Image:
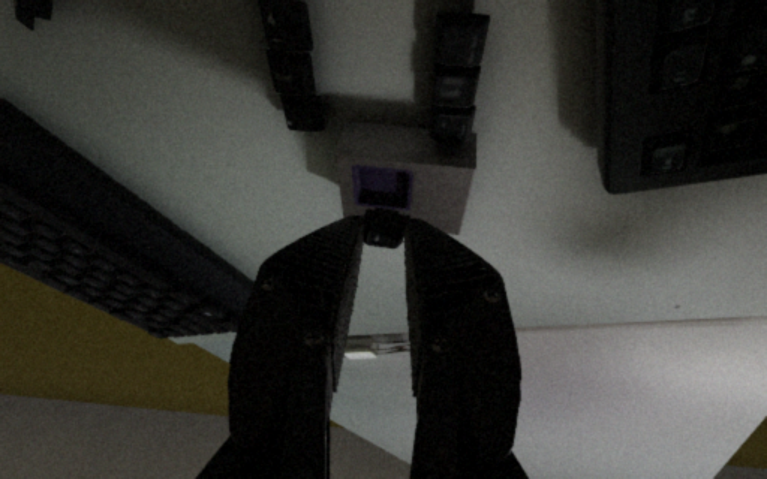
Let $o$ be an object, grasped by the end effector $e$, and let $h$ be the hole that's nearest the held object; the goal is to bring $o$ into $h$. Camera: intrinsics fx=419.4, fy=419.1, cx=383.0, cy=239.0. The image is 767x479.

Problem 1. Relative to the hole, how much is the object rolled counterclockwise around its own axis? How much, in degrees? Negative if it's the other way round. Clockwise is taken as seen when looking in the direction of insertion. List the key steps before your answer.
Across its leading end, its midline runs from (373, 215) to (396, 219)
Matched to the hole, that would run from (372, 217) to (397, 217)
So it's rolled about 10° clockwise
Answer: -10
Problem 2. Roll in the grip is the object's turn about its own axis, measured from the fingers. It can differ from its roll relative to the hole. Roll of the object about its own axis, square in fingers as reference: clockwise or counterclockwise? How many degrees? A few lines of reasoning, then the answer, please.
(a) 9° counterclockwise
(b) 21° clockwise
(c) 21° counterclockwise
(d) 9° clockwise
Across its leading end, its midline runs from (373, 215) to (396, 219)
Square in the fingers, that would run from (372, 217) to (397, 218)
So it's rolled about 9° clockwise
Answer: d
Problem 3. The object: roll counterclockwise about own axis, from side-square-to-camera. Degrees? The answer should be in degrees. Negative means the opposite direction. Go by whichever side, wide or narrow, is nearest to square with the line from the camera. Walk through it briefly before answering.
Across its leading end, its midline runs from (373, 215) to (396, 219)
Square to the camera, that would run from (372, 217) to (397, 218)
So it's rolled about 9° clockwise
Answer: -9
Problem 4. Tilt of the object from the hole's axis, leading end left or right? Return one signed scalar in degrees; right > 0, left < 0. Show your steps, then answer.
Leading end at (384, 217)
10 mm back along its center line: (384, 236)
If it were straight, that would be at (381, 237)
The difference has a component of 2.4 px right
At about 2.52 px/mm, that's 2.4 / 2.52 = 1.0 mm
Its tail end leans asin(1.0 / 10) = 6° that way, so its leading end points left
Answer: -6
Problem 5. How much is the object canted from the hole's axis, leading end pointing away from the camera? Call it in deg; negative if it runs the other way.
+5
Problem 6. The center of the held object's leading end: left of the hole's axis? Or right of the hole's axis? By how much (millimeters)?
Right, 3.4 mm
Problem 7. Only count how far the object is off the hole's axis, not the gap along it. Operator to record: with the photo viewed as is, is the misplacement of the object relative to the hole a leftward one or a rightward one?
Rightward
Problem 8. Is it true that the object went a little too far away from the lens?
No
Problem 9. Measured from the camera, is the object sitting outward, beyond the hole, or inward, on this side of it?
Inward
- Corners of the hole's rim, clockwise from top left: (355, 167), (409, 173), (407, 208), (358, 203)
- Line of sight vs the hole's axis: 48°
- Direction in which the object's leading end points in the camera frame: [0.03, -0.77, 0.64]
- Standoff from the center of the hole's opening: 22.3 mm
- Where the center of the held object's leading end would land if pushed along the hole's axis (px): (391, 178)
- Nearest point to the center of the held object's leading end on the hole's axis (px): (374, 227)
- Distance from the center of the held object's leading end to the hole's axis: 8.5 mm
